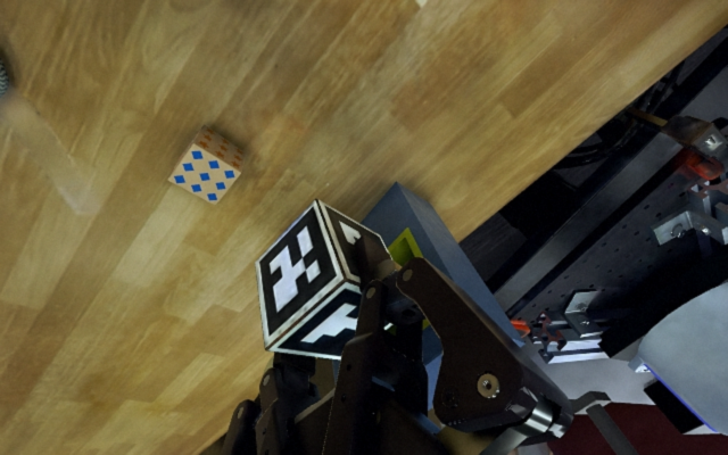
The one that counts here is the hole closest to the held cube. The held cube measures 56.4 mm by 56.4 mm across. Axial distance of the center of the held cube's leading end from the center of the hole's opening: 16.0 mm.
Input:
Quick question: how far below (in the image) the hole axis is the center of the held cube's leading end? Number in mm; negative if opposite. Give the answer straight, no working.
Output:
4.3
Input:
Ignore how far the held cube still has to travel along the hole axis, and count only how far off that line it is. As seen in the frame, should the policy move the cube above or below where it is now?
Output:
Above
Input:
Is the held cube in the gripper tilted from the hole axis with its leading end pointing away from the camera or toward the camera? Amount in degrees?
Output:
away, 11.9°
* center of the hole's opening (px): x=388, y=296
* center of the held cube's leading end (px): x=364, y=294
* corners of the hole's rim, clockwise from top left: x=405, y=236, x=438, y=305, x=370, y=364, x=353, y=290
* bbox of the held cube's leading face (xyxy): [323, 234, 418, 361]
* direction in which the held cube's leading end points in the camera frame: [0.64, 0.37, 0.67]
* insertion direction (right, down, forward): [0.77, 0.39, 0.51]
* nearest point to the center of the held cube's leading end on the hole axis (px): x=369, y=289
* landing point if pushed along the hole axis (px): x=383, y=301
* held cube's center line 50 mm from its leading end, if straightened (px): x=293, y=268
